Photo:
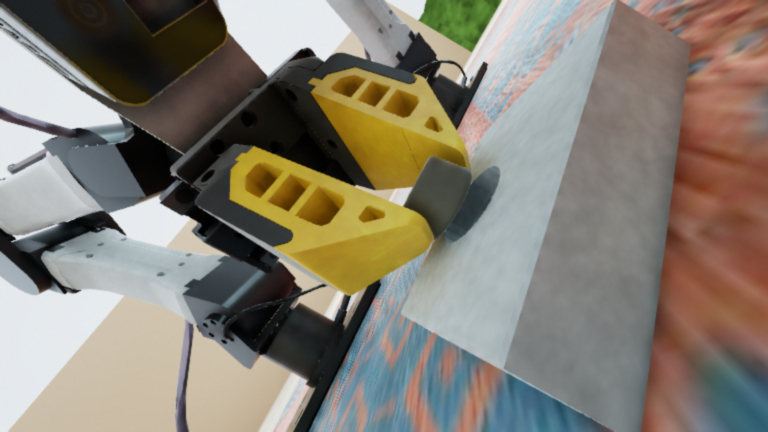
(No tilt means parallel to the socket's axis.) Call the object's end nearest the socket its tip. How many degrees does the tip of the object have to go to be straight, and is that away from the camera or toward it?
3°, away from the camera
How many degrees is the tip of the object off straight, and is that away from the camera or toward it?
3°, toward the camera
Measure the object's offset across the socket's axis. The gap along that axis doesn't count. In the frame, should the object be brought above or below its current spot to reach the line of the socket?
Above
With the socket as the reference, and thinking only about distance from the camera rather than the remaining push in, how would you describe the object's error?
Further from the camera than the target
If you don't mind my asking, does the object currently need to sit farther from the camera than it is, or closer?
closer
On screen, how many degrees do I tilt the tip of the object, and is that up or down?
3°, down
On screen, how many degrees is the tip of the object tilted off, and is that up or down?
3°, up
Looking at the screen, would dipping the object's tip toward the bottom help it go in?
Yes
